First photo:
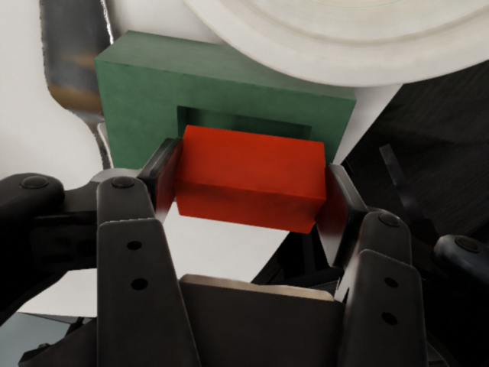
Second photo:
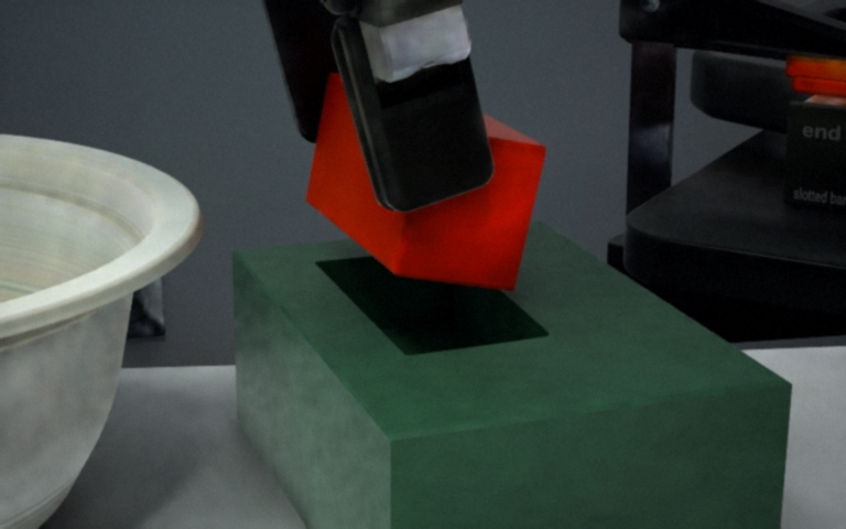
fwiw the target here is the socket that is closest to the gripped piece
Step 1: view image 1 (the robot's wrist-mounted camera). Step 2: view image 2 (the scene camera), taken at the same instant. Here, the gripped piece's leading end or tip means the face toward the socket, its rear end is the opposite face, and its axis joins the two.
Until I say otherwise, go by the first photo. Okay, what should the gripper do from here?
Tilt the gripped piece's rear end 13 degrees toward the viewer, pivoting on its leading end. Move the gripped piece 5.8 mm to the left and 2.7 mm away from the viewer. Then push it straight in.

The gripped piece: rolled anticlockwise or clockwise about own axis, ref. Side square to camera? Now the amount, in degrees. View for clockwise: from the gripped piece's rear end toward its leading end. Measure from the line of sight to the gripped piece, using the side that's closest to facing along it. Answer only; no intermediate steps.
Clockwise, 1 degree
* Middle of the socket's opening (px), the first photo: (240,145)
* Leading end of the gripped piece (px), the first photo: (252,154)
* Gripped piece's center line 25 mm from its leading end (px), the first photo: (246,201)
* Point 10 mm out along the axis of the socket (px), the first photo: (238,158)
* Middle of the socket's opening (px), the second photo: (431,296)
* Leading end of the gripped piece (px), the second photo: (409,246)
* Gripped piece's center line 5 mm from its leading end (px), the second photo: (414,223)
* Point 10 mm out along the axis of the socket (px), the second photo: (431,250)
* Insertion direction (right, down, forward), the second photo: [-0.01, 0.95, 0.30]
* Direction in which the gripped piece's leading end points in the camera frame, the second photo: [-0.22, 0.95, 0.22]
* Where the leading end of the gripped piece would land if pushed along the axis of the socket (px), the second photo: (409,289)
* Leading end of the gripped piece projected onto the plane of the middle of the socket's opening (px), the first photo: (253,142)
